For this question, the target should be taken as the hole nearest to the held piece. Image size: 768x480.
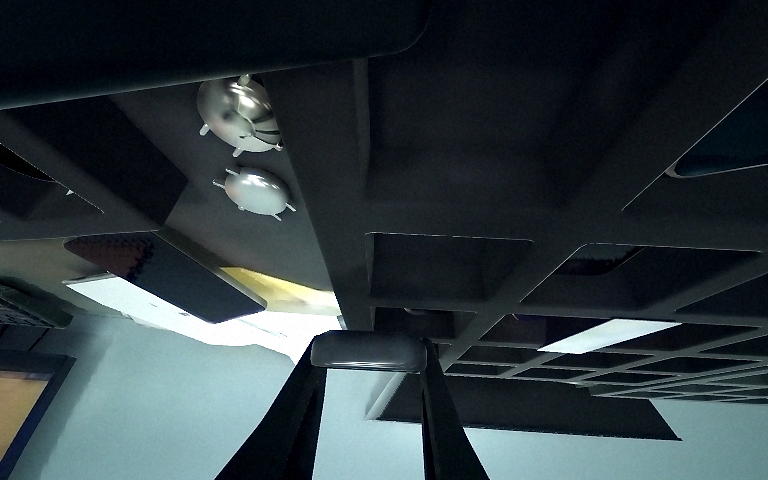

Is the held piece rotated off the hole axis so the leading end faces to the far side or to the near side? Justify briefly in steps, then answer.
Leading end at [373, 335]
10 mm back along its center line: [371, 364]
If it were straight, that would be at [371, 364]
The difference has a component of 1.1 px to the far side
At about 0.59 px/mm, that's 1.1 / 0.59 = 1.9 mm
Its tail end leans asin(1.9 / 10) = 11° that way, so its leading end points to the near side
So: Near side
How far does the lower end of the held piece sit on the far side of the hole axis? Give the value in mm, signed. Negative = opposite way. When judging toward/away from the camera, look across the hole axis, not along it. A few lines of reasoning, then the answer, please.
Leading end at [373, 335], hole at [436, 274]
Gap along the axis ≈ 28.4 mm
Pushed straight in, it lands at [378, 267]
Its miss has a component of 6.2 px to the near side
Scale that way ≈ 1.06 px/mm
Offset = 6.2 / 1.06 = 5.8 mm
So: -5.8
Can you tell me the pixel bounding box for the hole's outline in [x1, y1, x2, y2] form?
[362, 232, 537, 303]
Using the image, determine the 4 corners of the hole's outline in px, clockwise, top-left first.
[362, 232], [537, 241], [485, 303], [368, 296]
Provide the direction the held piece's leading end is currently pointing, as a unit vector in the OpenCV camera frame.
[0.04, -0.92, 0.39]
